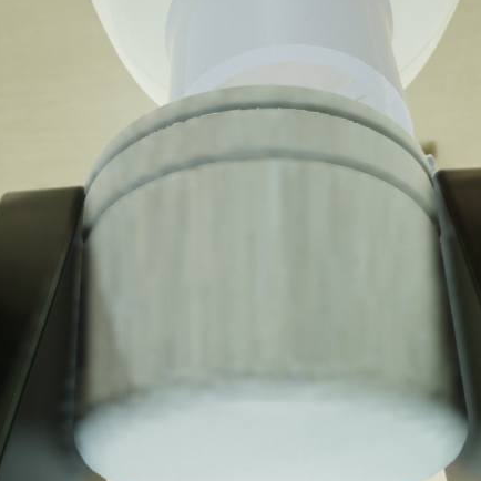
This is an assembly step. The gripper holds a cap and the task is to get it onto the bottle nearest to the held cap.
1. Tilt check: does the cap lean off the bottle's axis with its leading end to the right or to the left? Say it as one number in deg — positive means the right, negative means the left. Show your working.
Leading end at (257, 206)
20 mm back along its center line: (262, 415)
If it were straight, that would be at (260, 389)
The difference has a component of 0.4 px to the right
At about 13.38 px/mm, that's 0.4 / 13.38 = 0.0 mm
Its tail end leans asin(0.0 / 20) = 0° that way
=> 0
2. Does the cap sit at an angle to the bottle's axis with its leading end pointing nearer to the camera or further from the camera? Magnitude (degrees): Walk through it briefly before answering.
If it were straight, the cap would be seen about 41° from end-on
It's seen about 54° from end-on
Its tail end leans 54 - 41 = 13° further from the camera, so its leading end points nearer to the camera
=> nearer, 13°
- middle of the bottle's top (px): (290, 158)
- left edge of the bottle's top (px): (165, 164)
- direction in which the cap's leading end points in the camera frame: [-0.02, -0.85, 0.53]
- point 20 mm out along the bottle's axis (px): (300, 311)
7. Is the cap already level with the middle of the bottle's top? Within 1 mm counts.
no
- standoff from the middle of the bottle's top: 7.5 mm
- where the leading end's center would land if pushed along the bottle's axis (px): (257, 156)
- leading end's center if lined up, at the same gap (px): (293, 208)
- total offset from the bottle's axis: 3.4 mm
